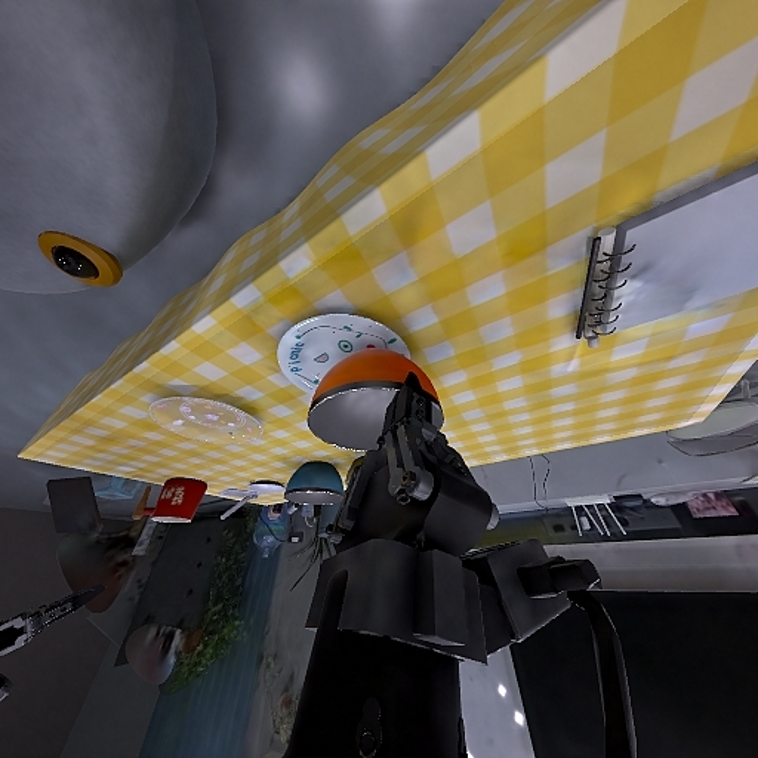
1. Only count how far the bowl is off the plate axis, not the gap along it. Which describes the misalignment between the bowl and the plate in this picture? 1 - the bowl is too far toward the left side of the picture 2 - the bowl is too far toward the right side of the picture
2

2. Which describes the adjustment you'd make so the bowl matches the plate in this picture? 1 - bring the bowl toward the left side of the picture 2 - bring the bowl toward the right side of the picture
1
